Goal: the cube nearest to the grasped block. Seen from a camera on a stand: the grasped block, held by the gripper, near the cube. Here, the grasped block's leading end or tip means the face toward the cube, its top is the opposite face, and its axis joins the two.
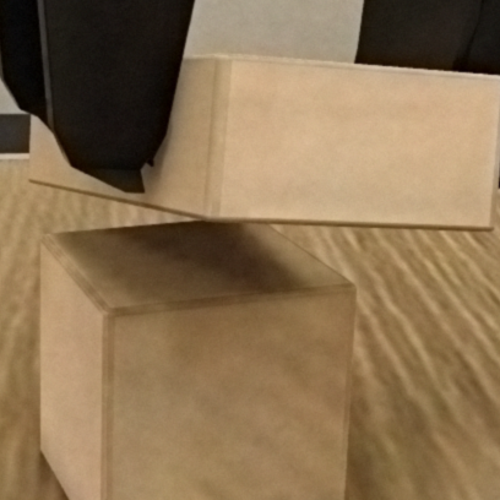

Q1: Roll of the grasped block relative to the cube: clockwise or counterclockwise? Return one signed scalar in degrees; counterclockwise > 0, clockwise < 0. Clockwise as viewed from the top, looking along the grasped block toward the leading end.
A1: 2
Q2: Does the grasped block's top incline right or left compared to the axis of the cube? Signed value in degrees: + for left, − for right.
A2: -3
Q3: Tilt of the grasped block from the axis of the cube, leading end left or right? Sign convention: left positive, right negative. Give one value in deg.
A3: 3
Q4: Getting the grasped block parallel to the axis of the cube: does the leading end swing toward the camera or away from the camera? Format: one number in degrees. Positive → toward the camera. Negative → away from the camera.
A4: -12
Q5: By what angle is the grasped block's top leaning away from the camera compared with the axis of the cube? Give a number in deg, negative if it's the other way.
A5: 12
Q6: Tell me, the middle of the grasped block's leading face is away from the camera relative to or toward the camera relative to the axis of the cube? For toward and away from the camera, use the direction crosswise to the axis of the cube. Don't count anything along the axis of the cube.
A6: toward
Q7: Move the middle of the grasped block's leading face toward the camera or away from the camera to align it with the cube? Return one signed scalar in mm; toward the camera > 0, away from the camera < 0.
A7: -8
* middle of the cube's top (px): (189, 256)
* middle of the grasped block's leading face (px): (224, 203)
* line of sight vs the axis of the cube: 73 deg
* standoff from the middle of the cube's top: 9 mm
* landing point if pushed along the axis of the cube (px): (223, 280)
